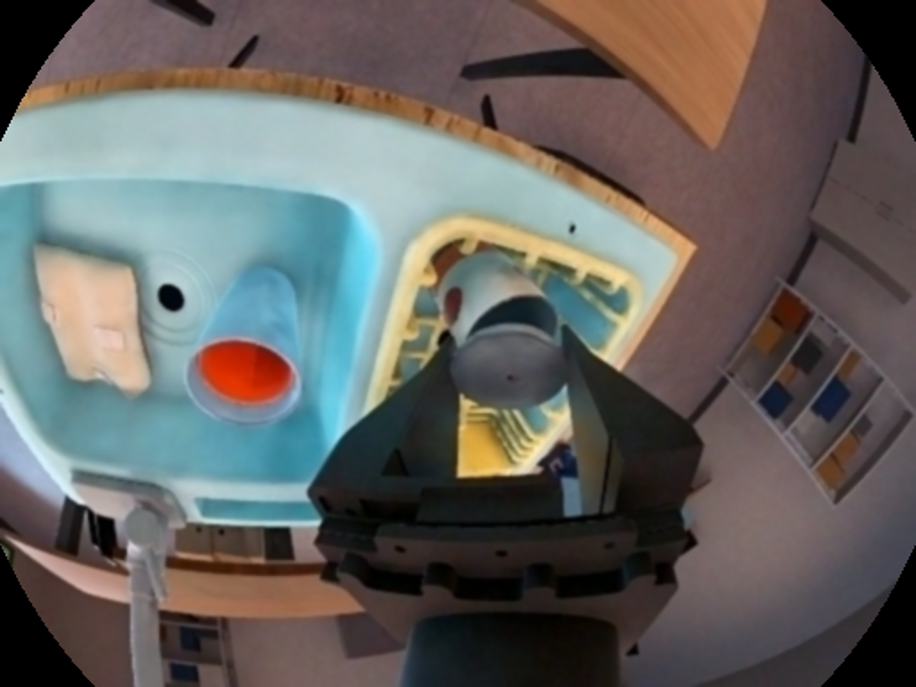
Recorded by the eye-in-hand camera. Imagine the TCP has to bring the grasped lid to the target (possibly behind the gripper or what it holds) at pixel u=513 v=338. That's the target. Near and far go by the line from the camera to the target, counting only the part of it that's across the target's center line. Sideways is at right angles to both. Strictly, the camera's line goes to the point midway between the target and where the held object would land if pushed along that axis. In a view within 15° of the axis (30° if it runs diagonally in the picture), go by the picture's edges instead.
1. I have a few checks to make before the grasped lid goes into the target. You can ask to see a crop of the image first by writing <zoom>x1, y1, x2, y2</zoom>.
<zoom>390, 210, 610, 430</zoom>
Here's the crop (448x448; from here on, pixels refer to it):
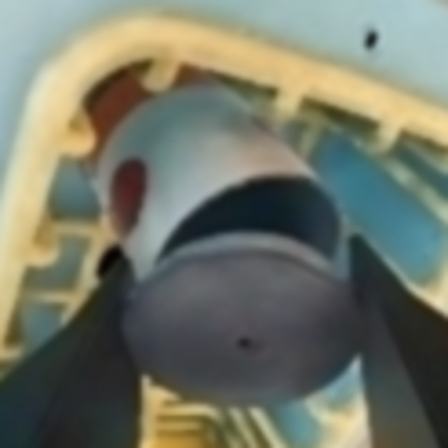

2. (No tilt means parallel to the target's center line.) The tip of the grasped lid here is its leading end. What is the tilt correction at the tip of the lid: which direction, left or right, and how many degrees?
Left, 22°

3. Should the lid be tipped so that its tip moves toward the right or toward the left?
Its tip should move toward the left.
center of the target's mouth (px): [250, 263]
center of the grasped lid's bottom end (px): [243, 312]
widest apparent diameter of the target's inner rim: 202 px
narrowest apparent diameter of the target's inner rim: 135 px
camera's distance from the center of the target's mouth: 14.6 cm
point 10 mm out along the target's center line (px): [272, 294]
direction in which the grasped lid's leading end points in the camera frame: [0.09, -0.69, 0.72]
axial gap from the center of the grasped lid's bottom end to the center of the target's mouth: 11.7 mm
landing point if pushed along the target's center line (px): [219, 274]
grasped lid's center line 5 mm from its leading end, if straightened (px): [254, 329]
